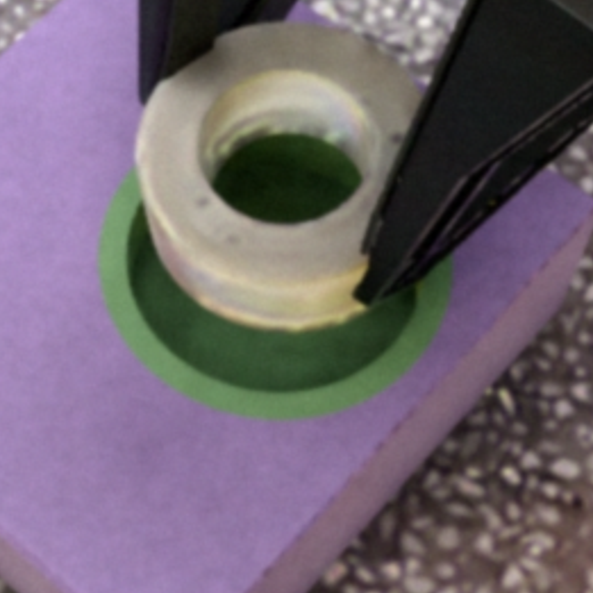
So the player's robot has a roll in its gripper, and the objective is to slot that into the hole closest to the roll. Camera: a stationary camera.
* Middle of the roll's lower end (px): (288, 204)
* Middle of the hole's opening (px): (274, 255)
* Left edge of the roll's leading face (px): (147, 202)
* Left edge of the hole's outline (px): (124, 249)
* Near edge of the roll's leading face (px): (282, 334)
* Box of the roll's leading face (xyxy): [150, 84, 428, 333]
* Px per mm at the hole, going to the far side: 5.9
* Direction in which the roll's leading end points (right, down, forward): [0.12, 0.40, 0.91]
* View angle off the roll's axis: 28°
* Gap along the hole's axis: 3.1 mm
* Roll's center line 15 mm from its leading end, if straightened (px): (290, 150)
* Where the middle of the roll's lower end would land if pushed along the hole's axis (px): (287, 215)
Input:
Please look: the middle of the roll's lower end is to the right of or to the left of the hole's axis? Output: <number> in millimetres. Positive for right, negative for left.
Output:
1.7
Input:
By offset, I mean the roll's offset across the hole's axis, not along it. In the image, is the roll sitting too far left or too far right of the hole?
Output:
Right
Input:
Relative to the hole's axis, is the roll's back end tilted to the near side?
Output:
Yes
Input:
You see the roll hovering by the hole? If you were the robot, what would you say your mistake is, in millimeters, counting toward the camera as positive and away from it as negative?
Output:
-7.0 mm
